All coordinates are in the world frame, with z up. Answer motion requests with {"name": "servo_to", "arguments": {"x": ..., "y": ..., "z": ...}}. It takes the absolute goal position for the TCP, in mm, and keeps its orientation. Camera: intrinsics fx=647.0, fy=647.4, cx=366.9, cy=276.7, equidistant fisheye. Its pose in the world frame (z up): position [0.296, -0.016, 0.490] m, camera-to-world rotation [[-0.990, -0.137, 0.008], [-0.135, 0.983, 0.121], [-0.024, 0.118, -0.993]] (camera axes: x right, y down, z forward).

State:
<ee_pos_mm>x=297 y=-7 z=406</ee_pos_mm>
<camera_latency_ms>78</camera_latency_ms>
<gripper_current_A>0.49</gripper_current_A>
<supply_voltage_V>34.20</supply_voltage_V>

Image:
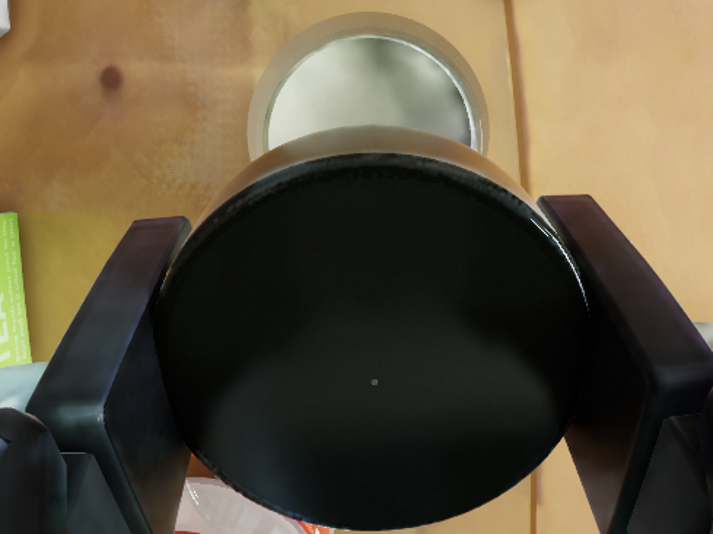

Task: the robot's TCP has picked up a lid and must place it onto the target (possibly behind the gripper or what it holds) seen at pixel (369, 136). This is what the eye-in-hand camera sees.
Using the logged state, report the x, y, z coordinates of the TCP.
x=297 y=-7 z=406
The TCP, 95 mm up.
{"name": "servo_to", "arguments": {"x": 297, "y": -7, "z": 501}}
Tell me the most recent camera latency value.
78 ms
